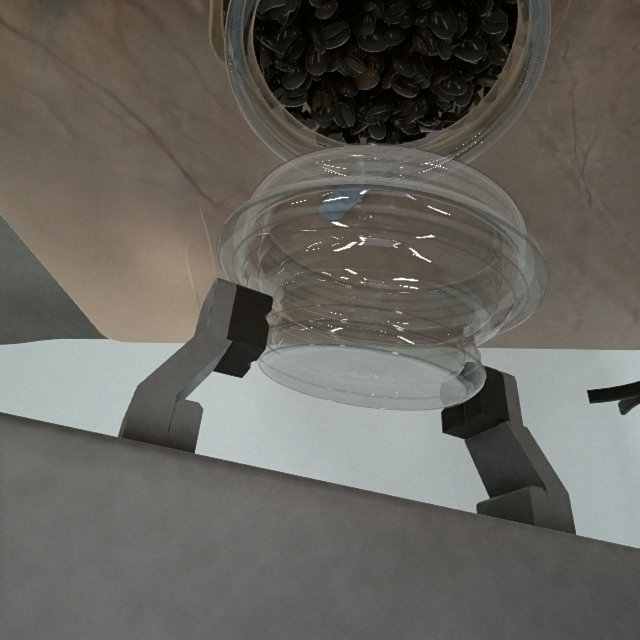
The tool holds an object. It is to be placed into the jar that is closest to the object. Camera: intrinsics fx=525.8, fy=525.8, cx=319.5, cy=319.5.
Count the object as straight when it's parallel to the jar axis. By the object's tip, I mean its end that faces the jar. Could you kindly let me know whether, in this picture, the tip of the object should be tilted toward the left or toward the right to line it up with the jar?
The tip should be tilted toward the left.
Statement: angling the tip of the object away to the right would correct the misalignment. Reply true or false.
false
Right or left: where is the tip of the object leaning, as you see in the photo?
right
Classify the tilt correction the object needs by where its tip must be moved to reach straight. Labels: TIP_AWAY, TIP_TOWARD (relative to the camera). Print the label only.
TIP_AWAY
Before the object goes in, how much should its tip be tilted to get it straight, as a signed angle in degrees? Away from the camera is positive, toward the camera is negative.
+8°
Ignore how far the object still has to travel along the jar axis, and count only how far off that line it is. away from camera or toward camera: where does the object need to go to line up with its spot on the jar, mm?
toward camera, 23.9 mm
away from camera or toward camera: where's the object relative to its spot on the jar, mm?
away from camera, 23.9 mm
